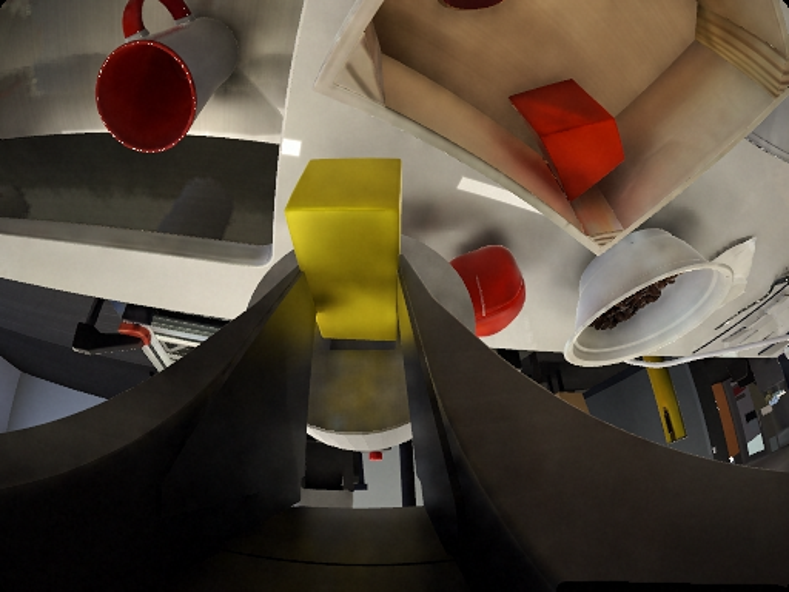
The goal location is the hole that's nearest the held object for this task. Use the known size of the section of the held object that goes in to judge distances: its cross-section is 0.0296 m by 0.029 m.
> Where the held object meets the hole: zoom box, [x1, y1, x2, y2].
[230, 180, 490, 440]
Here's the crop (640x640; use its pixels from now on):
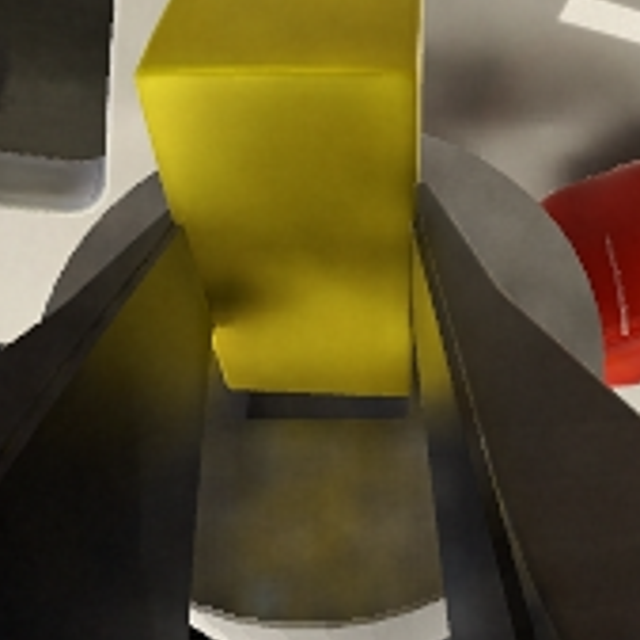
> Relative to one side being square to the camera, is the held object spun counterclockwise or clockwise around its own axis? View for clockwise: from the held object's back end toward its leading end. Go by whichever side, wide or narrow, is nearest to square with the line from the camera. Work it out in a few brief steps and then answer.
Across its leading end, its midline runs from (241, 316) to (415, 322)
Square to the camera, that would run from (240, 332) to (414, 306)
So it's rolled about 13° clockwise
Final answer: Clockwise
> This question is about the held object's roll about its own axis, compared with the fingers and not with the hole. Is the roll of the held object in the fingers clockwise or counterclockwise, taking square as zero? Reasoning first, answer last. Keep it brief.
Across its leading end, its midline runs from (241, 316) to (415, 322)
Square in the fingers, that would run from (240, 322) to (415, 316)
So it's rolled about 5° clockwise
Final answer: Clockwise
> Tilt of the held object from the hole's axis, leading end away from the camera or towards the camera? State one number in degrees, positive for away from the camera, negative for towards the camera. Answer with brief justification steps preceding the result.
Leading end at (327, 319)
50 mm back along its center line: (293, 69)
If it were straight, that would be at (296, 92)
The difference has a component of 24.2 px away from the camera
At about 5.63 px/mm, that's 24.2 / 5.63 = 4.3 mm
Its back end leans asin(4.3 / 50) = 5° that way, so its leading end points towards the camera
Final answer: -5
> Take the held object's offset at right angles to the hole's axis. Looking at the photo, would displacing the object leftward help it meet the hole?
Yes
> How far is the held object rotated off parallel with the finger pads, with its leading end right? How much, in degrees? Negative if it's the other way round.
0
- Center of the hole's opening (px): (309, 329)
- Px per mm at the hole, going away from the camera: 5.2
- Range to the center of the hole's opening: 13.8 cm
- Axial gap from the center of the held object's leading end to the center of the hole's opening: 2.6 mm
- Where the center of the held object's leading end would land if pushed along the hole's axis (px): (328, 327)
